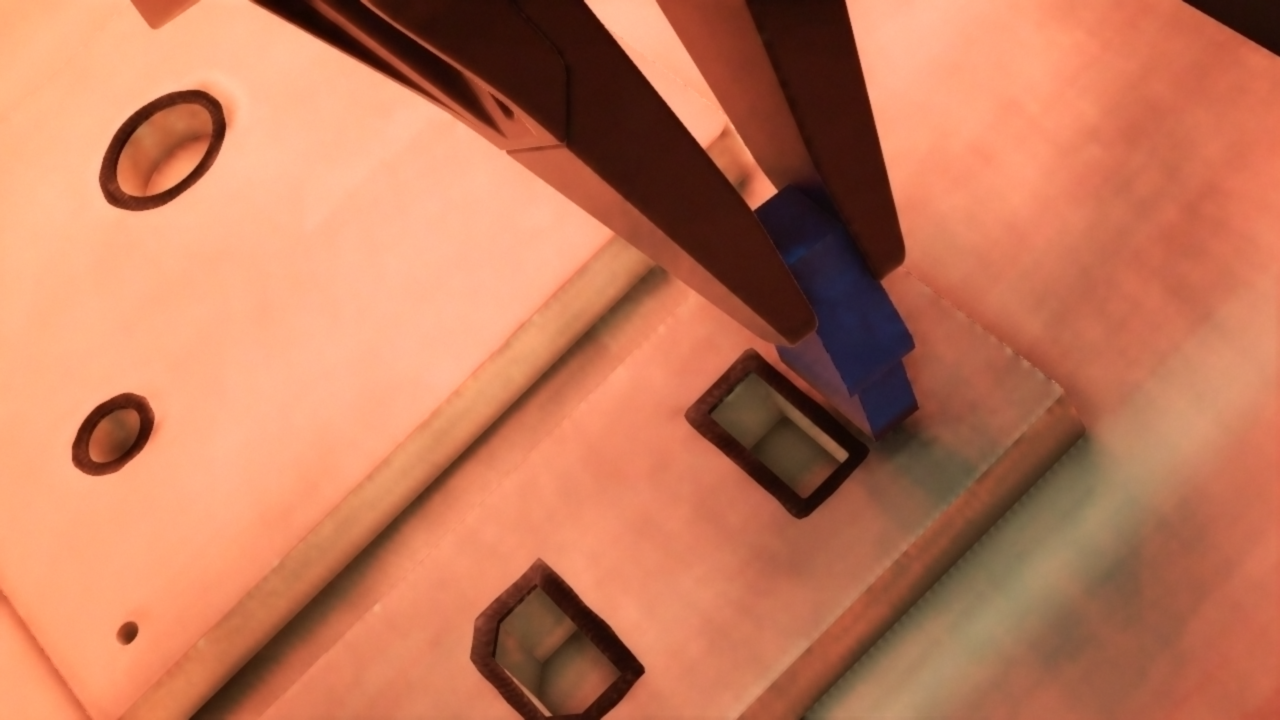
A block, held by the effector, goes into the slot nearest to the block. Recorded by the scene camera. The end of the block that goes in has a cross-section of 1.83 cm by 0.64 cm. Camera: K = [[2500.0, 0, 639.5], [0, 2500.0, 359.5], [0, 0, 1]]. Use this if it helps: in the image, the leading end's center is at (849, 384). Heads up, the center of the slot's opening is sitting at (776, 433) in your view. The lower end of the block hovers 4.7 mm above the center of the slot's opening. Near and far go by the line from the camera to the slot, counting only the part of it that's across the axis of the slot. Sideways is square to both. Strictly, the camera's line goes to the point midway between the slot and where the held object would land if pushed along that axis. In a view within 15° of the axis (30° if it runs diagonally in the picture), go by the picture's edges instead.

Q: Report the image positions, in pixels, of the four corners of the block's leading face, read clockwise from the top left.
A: (780, 361), (822, 328), (920, 408), (876, 442)
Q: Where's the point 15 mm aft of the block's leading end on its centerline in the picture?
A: (815, 298)
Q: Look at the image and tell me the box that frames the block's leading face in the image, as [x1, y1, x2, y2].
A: [780, 328, 920, 442]
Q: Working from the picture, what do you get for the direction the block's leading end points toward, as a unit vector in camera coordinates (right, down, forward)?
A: [0.30, 0.64, 0.71]
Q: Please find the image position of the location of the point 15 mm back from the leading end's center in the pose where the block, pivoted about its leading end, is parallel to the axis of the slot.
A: (799, 314)
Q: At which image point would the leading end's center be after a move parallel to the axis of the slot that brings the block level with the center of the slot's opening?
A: (863, 404)
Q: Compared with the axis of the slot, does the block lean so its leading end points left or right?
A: Left
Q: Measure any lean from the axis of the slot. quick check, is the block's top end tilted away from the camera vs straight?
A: yes
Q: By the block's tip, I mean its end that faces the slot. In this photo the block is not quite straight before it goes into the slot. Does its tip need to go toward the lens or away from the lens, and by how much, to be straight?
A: Away from the lens, 3°
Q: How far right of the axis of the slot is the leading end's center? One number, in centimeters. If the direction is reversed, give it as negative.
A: 1.00
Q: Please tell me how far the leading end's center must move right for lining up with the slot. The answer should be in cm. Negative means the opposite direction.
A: -1.00
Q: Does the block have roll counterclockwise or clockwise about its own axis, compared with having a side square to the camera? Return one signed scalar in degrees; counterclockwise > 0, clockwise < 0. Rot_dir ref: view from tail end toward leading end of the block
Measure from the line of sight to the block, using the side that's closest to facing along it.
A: 22
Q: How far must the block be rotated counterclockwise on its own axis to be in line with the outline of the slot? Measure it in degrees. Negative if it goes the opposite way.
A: 1
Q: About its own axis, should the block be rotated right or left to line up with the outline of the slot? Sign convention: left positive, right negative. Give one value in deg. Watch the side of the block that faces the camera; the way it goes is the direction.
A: -1
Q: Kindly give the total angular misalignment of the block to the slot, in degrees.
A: 10
